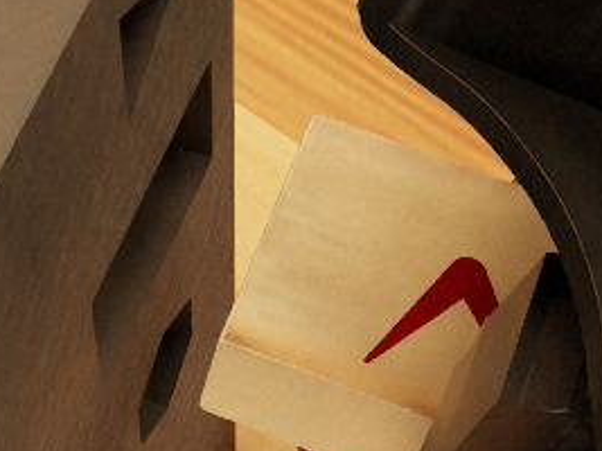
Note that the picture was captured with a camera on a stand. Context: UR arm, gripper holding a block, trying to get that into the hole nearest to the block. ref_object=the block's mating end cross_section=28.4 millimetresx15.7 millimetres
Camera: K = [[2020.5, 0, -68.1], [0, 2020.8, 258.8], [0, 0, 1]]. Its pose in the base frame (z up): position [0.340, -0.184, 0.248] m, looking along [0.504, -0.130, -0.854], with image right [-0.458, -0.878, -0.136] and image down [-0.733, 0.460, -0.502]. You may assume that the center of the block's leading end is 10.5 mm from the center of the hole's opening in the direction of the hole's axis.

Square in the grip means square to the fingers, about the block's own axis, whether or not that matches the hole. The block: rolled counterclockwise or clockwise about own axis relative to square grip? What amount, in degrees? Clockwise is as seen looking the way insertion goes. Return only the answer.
clockwise, 2 deg
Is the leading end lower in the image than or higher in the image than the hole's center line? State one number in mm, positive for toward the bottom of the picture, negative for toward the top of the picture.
0
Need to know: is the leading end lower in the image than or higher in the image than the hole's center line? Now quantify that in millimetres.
0 mm
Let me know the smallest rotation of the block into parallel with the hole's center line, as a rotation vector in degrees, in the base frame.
[-4, 6, -1]
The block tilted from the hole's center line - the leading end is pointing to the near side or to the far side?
near side
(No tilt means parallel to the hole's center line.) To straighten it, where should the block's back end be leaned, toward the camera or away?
It should be leaned toward the camera.
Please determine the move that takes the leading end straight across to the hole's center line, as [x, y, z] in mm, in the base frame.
[0.1, -0.1, 0.0]
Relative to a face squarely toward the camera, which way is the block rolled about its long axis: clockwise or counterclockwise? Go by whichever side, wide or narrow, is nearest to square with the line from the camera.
clockwise
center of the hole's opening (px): [156, 226]
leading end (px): [253, 259]
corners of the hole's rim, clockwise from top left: [211, 57], [213, 157], [102, 392], [90, 304]
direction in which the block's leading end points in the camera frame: [-0.91, -0.35, 0.21]
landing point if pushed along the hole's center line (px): [155, 227]
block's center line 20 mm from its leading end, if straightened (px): [447, 322]
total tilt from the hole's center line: 7 deg
